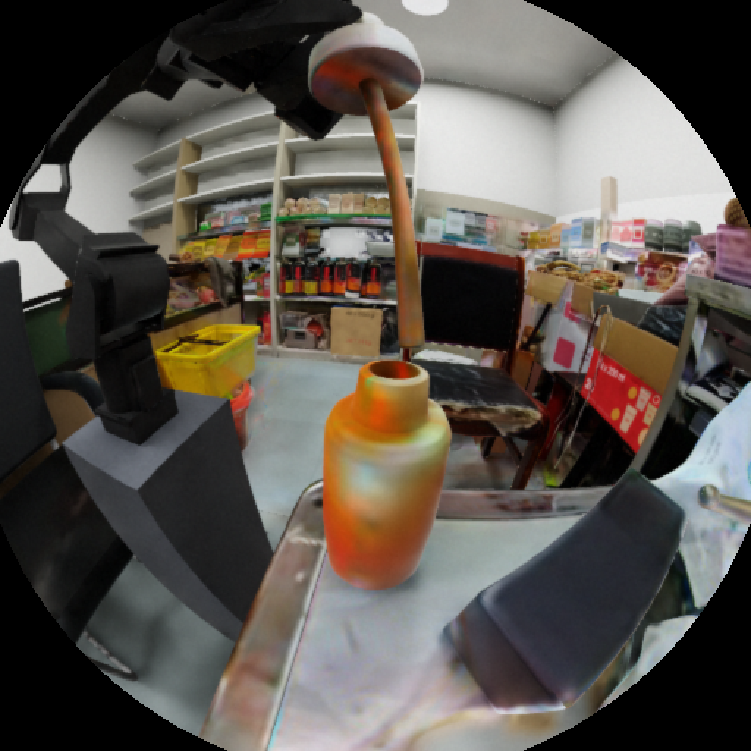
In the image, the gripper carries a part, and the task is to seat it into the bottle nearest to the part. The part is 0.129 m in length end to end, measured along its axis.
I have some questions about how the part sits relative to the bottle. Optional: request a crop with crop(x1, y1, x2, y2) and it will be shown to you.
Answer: crop(240, 200, 500, 460)
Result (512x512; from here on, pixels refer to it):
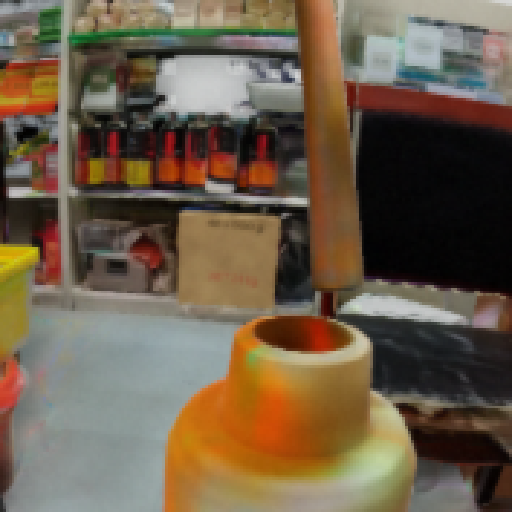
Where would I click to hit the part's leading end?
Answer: (338, 292)
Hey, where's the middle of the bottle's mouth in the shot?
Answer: (303, 333)
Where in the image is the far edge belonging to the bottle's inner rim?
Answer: (306, 317)
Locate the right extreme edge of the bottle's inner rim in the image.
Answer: (352, 338)
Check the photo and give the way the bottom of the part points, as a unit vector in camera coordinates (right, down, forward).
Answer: [0.12, 0.97, 0.19]
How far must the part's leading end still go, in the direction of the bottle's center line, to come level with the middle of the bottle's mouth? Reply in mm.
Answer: 9.2 mm
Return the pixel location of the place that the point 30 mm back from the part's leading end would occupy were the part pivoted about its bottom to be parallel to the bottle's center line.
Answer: (360, 60)
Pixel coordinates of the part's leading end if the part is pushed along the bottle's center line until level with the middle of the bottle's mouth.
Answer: (331, 355)
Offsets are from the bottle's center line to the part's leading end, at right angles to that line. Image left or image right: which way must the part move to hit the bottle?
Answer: Image left
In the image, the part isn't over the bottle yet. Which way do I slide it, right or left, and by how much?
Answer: Left, 4.3 mm
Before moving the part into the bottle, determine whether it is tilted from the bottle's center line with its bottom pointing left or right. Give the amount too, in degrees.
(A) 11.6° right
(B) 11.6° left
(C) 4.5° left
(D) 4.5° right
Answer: A
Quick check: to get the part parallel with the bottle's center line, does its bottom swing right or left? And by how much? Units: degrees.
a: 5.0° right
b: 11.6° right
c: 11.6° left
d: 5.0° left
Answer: c
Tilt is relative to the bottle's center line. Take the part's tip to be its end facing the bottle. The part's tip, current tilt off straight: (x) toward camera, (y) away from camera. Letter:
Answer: x
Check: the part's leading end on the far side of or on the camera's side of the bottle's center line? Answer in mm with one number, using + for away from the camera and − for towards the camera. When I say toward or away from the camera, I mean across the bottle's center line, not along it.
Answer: -7.2
